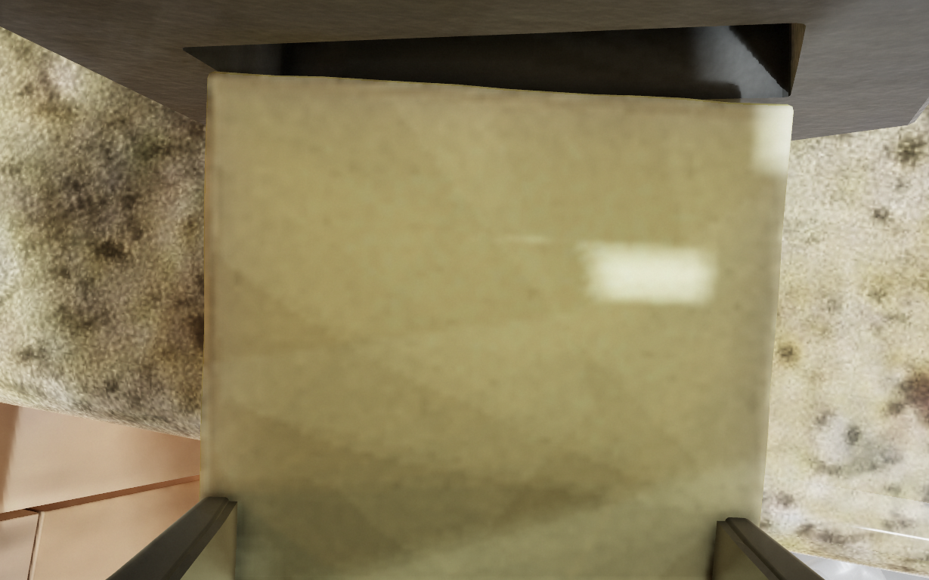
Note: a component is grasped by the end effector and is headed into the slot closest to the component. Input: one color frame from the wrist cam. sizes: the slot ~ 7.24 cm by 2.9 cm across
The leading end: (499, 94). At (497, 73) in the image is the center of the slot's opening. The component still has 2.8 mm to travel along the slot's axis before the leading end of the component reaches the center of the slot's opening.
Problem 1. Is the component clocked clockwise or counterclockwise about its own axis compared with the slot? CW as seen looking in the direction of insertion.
Clockwise

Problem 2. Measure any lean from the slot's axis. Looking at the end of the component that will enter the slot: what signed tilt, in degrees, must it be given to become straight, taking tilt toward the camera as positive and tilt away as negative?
-11°

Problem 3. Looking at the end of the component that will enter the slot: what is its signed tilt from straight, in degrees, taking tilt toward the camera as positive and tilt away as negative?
11°

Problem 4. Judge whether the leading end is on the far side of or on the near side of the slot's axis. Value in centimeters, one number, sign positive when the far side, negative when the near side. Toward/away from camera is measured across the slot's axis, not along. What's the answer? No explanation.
-0.04

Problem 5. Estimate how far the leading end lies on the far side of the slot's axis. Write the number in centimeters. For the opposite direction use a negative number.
-0.04

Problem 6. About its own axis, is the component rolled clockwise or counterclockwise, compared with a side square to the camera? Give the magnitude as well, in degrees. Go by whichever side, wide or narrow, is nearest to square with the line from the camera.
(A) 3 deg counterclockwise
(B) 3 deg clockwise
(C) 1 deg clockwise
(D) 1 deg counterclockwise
B

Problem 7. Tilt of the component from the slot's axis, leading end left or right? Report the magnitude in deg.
Right, 1 deg
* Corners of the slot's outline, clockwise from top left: (178, 47), (809, 22), (789, 97), (280, 109)
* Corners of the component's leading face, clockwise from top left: (205, 67), (797, 103), (735, 115), (245, 86)
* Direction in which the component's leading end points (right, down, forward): [0.06, -0.99, -0.10]
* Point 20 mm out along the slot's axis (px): (491, 230)
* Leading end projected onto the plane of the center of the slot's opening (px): (500, 72)
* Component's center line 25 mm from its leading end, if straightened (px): (491, 293)
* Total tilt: 11 deg
